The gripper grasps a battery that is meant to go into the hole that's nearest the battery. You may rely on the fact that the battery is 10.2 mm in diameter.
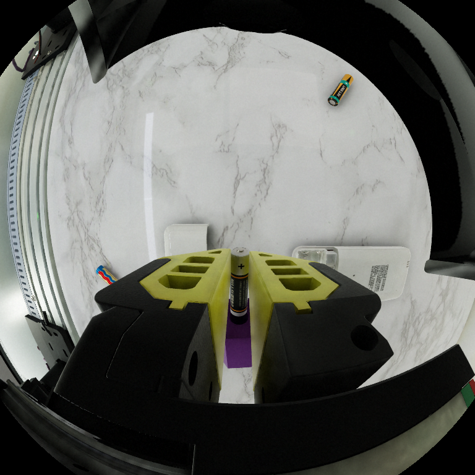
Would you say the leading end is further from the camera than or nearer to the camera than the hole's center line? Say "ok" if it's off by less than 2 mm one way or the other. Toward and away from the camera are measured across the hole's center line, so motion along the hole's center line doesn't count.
further

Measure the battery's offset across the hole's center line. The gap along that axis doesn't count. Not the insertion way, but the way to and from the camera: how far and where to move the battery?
4.0 mm closer to the camera

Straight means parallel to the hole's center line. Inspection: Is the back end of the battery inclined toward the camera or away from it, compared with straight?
The back end is inclined 5° away from the camera.

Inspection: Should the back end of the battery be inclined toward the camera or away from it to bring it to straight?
The back end should be inclined 5° toward the camera.

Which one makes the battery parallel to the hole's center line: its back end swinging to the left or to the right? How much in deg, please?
left, 1°

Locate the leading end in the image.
[238, 311]

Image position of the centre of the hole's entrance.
[239, 317]

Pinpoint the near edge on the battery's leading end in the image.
[238, 317]

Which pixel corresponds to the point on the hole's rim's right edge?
[248, 317]

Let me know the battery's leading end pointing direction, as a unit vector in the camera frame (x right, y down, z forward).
[-0.02, 0.90, 0.44]

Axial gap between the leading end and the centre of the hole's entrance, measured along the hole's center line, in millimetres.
0.8 mm

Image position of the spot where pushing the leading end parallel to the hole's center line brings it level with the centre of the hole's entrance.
[238, 311]

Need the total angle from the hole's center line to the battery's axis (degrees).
5°
